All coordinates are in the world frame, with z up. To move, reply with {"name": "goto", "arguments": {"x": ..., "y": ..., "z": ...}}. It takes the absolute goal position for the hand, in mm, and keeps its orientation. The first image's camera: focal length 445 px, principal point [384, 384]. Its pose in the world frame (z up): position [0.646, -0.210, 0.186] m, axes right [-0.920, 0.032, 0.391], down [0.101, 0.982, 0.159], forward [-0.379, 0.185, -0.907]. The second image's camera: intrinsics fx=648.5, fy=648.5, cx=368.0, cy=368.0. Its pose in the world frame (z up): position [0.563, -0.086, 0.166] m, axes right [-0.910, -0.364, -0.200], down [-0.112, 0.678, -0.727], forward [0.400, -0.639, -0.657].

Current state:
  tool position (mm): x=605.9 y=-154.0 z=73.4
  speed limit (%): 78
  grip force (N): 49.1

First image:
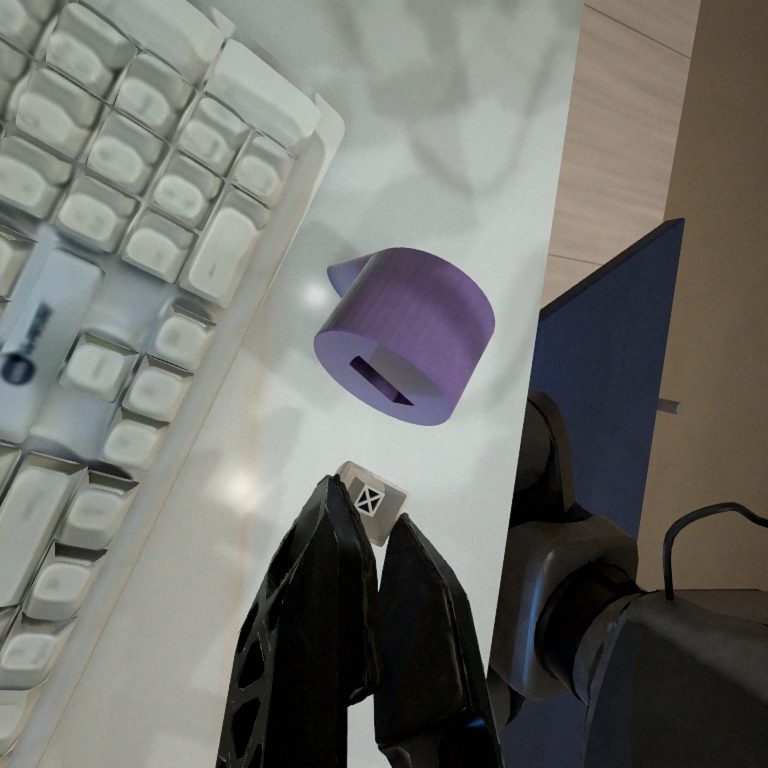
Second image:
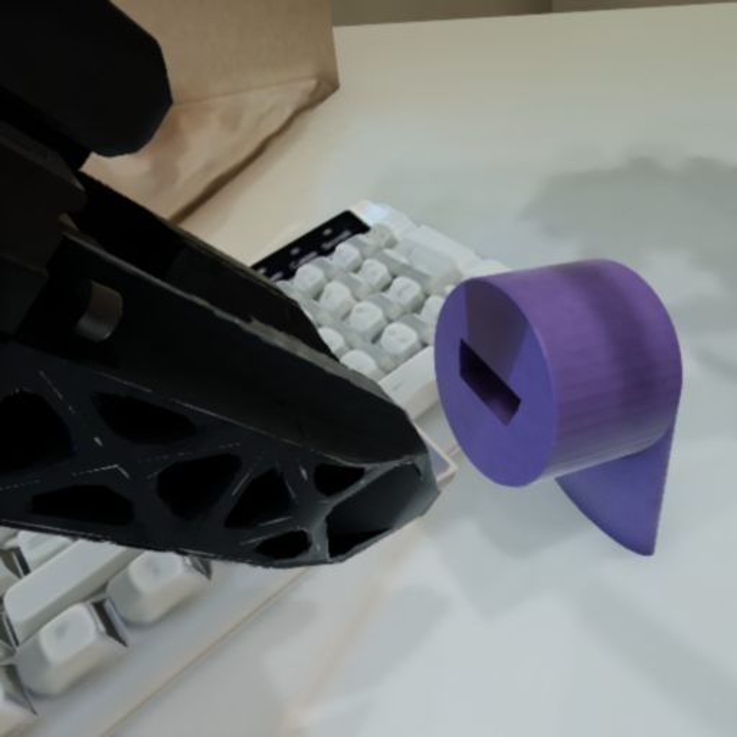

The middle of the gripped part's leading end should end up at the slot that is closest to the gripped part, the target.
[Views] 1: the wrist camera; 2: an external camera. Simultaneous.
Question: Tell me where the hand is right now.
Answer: x=605.9 y=-154.0 z=73.4

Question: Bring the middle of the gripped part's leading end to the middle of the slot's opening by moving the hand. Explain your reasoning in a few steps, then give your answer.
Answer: Now at x=605.9 y=-154.0 z=73.4
Move by x=-5.3 y=-25.5 z=-7.6
x: 605.9 - 5.3 = 600.6
y: -154.0 - 25.5 = -179.5
z: 73.4 - 7.6 = 65.8
So: {"name": "goto", "arguments": {"x": 600.6, "y": -179.5, "z": 65.8}}
